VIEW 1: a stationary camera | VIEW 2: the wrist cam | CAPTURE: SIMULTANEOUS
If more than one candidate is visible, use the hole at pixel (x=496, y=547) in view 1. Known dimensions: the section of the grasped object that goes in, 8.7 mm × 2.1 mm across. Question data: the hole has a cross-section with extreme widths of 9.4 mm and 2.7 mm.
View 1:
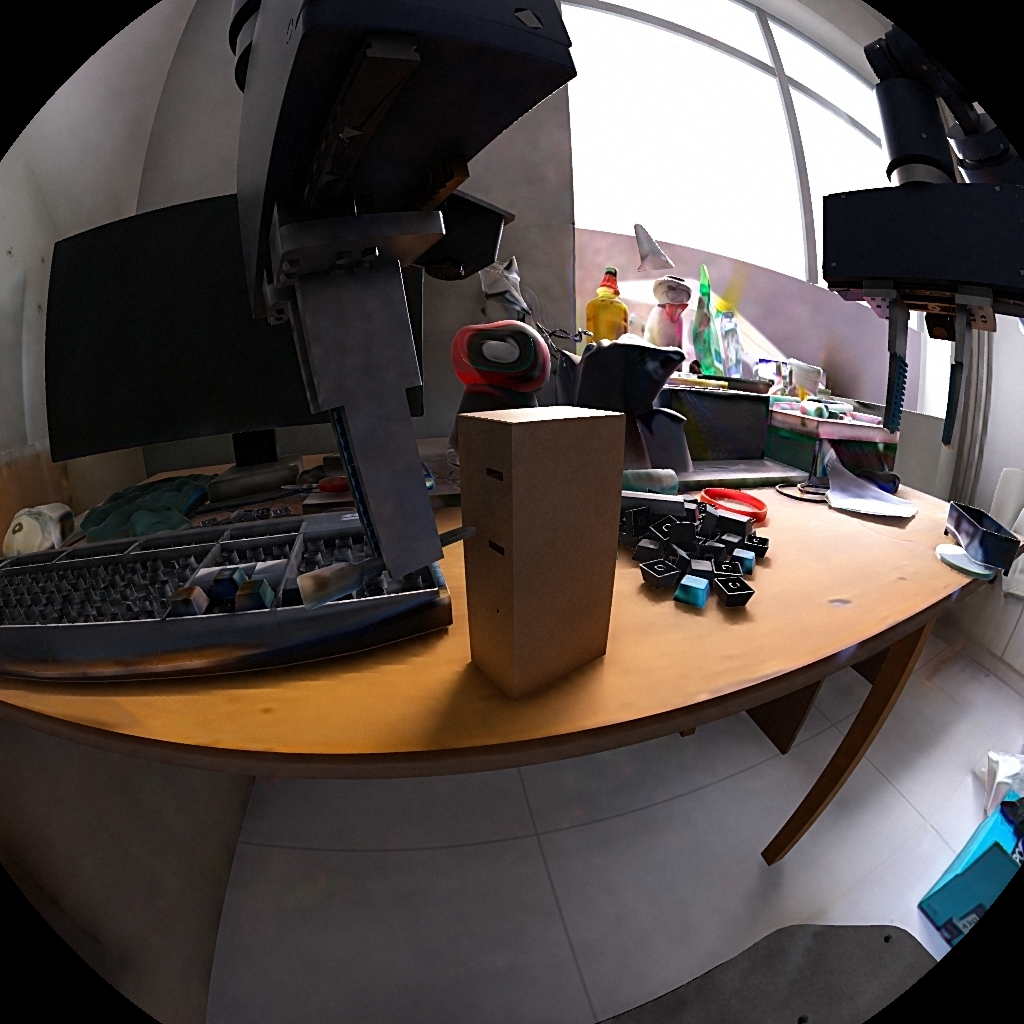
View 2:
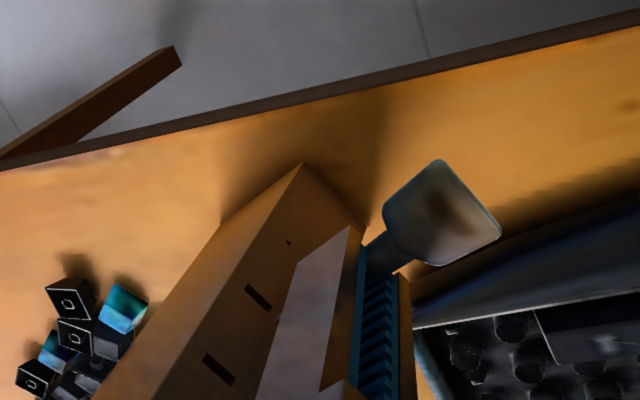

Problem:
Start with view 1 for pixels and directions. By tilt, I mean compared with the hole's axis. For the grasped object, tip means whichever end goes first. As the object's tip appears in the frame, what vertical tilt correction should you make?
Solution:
Tip tilted down
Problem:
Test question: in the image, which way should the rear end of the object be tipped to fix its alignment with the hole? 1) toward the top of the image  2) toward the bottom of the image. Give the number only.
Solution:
1
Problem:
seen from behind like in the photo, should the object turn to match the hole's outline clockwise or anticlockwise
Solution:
clockwise
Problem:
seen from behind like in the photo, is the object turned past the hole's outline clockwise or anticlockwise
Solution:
anticlockwise
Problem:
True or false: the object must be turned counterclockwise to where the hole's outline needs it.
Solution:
False
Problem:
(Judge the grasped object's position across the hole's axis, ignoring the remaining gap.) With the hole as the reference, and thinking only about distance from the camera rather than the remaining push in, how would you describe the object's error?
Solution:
Further from the camera than the target
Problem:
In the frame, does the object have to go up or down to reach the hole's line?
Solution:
It has to go down in the frame.
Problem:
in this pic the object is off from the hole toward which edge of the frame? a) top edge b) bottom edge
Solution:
a
